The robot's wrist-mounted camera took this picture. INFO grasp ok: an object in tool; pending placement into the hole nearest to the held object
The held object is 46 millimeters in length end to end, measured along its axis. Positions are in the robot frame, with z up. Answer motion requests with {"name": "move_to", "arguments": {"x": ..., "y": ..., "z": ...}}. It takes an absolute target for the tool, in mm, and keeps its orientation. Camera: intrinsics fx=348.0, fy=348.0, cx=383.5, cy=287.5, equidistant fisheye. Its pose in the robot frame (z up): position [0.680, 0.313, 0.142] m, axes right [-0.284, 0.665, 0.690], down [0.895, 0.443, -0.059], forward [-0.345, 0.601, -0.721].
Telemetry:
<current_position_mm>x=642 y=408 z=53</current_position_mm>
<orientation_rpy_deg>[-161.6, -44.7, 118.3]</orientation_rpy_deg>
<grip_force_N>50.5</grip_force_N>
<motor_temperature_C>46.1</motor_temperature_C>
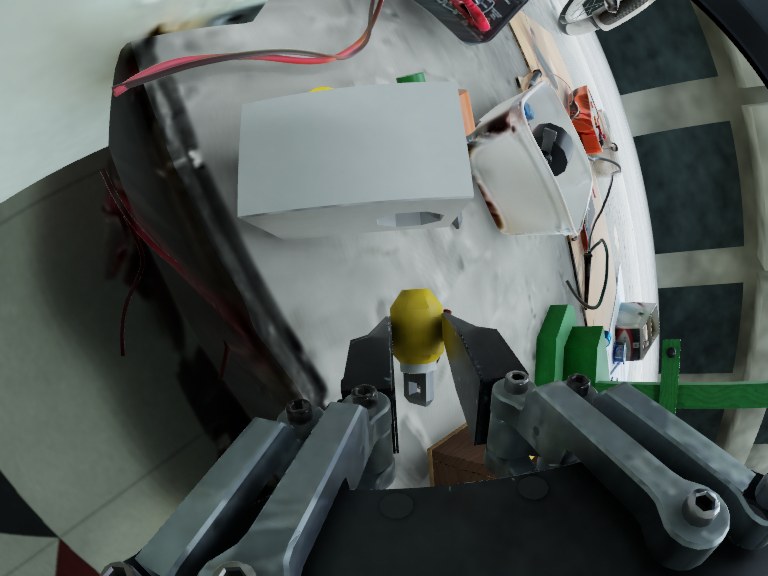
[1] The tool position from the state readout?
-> x=642 y=408 z=53
